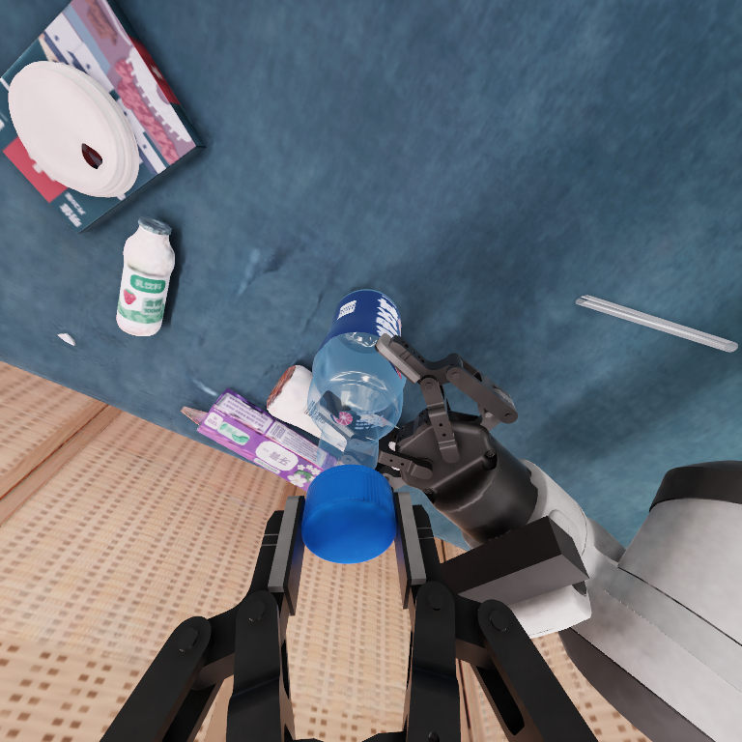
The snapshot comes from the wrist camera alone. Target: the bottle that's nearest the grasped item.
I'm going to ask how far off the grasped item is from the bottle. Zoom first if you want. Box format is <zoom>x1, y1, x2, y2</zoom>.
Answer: <zoom>280, 430, 440, 590</zoom>
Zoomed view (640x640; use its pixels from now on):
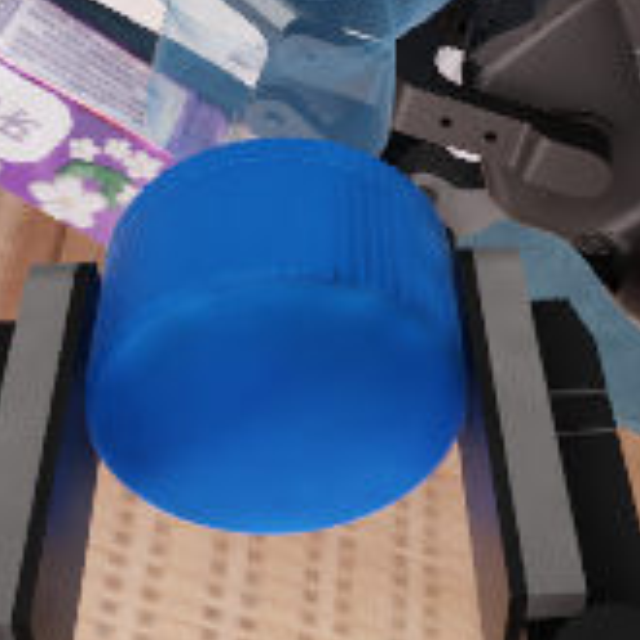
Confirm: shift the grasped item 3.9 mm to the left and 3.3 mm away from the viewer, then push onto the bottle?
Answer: No. Tilt the grasped item's back end 4° to the left and 9° away from the viewer, pivoting on its leading end. Then make that move, and guide it straight on.
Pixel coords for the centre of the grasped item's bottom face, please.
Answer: [279, 267]
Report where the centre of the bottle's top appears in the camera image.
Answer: [267, 119]
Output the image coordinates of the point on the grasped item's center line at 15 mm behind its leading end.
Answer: [278, 377]
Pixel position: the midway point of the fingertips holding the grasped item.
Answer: [277, 346]
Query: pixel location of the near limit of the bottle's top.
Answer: [277, 32]
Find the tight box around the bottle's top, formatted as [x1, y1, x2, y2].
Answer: [145, 32, 390, 197]
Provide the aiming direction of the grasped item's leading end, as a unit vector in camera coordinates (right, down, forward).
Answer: [-0.05, -0.43, 0.90]
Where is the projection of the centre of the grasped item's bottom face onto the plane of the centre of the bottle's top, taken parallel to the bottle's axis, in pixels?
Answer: [298, 106]
